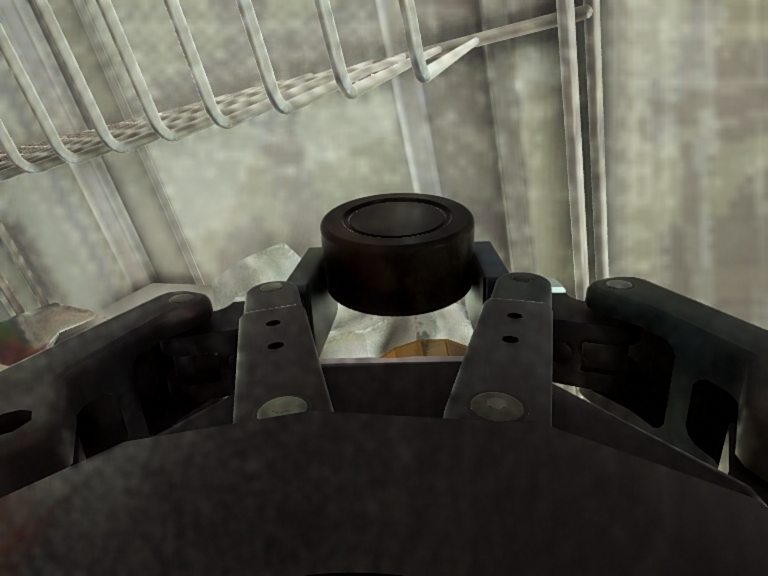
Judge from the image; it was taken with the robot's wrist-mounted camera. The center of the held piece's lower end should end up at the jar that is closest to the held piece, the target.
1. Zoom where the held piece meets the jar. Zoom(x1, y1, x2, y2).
zoom(250, 140, 570, 460)
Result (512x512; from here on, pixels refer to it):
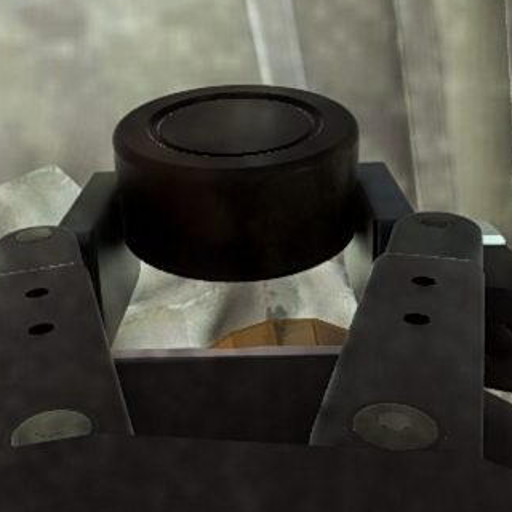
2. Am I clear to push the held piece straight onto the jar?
Not yet. Swing the held piece's top 10° to the left and 4° further from the camera, pivoting on its bottom. Then guide it straight on.
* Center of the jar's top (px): (273, 368)
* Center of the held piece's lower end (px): (239, 220)
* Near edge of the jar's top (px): (287, 428)
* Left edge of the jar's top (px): (182, 389)
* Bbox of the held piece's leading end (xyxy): [122, 171, 356, 283]
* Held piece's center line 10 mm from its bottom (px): (237, 171)
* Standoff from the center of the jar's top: 34.3 mm
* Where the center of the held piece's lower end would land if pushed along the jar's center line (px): (273, 368)
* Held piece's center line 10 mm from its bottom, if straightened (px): (227, 171)
